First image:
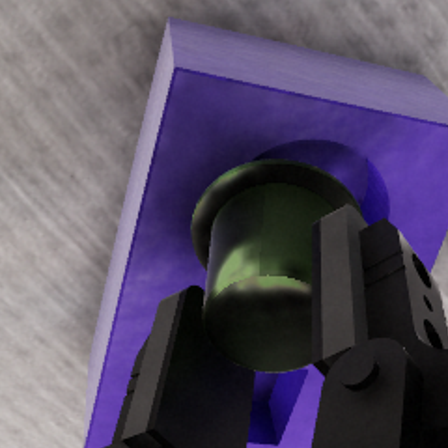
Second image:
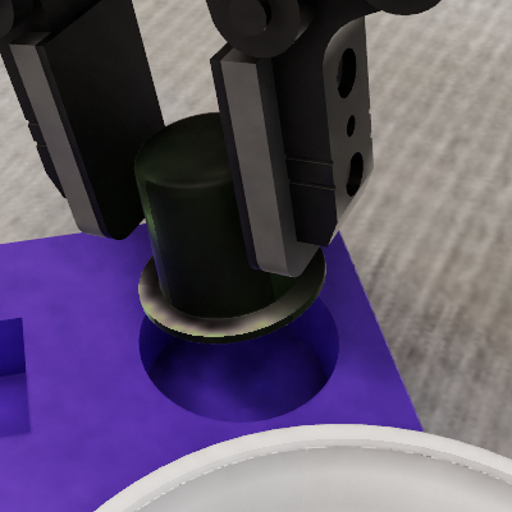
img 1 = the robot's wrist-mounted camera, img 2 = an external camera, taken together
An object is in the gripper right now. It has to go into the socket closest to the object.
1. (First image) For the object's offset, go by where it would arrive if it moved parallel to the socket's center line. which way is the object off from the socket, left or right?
left
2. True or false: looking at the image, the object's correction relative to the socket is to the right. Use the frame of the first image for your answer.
True
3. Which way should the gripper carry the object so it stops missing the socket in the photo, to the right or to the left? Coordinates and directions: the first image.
It should carry it to the right.
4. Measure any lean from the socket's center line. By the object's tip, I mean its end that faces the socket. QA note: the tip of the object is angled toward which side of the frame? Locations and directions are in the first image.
Right
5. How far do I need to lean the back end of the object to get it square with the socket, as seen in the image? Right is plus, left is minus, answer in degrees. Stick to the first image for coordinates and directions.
12.5°
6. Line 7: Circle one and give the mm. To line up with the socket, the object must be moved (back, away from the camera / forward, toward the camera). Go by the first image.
Back, away from the camera, 4.3 mm
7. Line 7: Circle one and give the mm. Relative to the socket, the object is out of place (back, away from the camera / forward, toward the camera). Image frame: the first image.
Forward, toward the camera, 4.3 mm
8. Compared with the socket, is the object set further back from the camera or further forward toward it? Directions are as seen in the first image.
Further forward
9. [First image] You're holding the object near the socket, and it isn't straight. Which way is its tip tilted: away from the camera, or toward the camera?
toward
